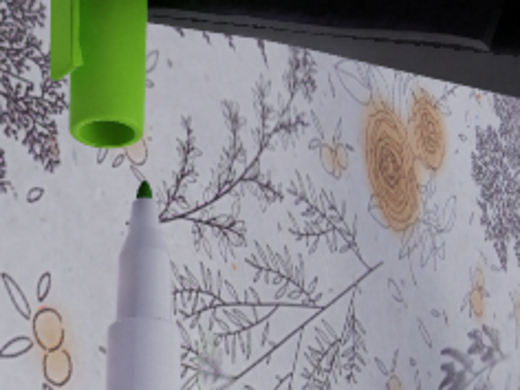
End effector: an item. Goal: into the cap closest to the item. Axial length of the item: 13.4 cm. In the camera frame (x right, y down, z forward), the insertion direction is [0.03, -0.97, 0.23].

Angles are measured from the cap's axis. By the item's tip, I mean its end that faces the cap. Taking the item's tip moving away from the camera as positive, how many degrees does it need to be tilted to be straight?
-7°
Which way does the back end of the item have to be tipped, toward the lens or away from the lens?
Away from the lens
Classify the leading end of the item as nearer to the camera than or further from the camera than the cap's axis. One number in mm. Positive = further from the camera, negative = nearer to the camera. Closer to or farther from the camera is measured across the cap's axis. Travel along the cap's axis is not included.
0
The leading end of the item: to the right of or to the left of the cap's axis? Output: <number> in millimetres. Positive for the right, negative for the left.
+6
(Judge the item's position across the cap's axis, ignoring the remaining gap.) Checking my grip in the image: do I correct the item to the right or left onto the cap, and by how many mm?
Left, 6 mm
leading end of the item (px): (144, 181)
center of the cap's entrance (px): (106, 133)
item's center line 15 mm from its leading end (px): (143, 274)
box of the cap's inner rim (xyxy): [78, 120, 134, 144]
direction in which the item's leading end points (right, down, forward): [0.02, -0.93, 0.35]
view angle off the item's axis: 61°
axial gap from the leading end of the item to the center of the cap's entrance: 7 mm
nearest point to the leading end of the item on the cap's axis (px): (105, 180)
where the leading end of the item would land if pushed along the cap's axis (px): (145, 134)
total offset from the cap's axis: 6 mm
